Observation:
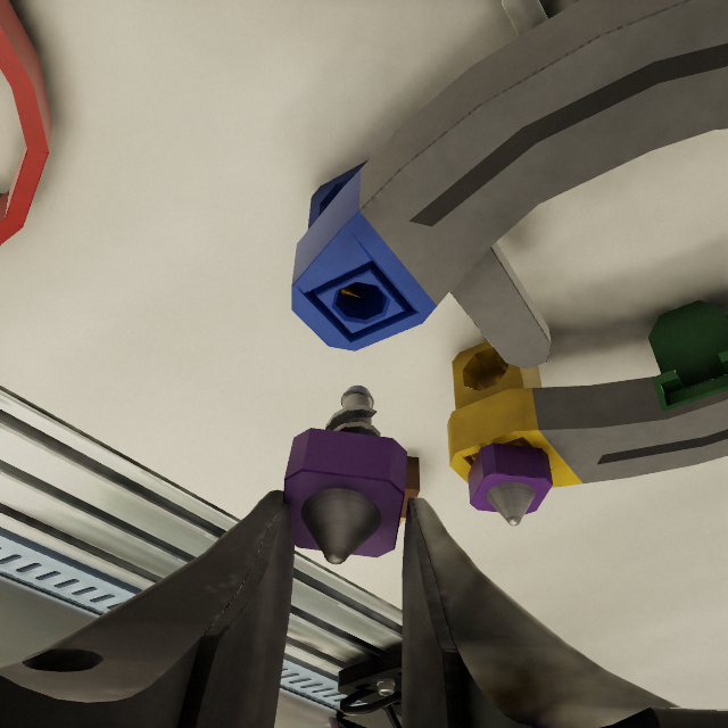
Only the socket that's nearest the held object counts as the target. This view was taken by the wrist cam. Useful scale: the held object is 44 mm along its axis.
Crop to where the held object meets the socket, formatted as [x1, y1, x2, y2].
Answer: [200, 260, 550, 610]
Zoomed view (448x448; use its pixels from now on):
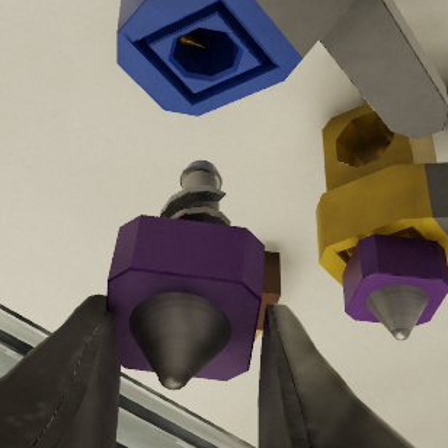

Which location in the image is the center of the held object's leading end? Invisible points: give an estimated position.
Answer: (202,171)

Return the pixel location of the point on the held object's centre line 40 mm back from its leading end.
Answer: (175,361)

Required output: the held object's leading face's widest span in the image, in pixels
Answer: 37 px

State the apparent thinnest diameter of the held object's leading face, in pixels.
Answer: 29 px

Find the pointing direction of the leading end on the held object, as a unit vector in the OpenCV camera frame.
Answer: [0.08, -0.61, 0.79]

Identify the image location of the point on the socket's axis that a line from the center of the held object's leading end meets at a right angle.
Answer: (201,182)

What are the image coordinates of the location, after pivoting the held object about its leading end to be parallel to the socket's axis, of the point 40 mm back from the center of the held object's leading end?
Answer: (195,393)

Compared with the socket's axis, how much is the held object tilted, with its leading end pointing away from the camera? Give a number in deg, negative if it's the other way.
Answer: 11

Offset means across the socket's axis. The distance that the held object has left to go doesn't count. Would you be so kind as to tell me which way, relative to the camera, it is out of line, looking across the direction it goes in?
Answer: Toward the camera

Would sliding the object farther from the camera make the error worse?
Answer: No

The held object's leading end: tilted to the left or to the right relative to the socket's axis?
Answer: Right

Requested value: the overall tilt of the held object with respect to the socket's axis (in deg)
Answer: 12 degrees
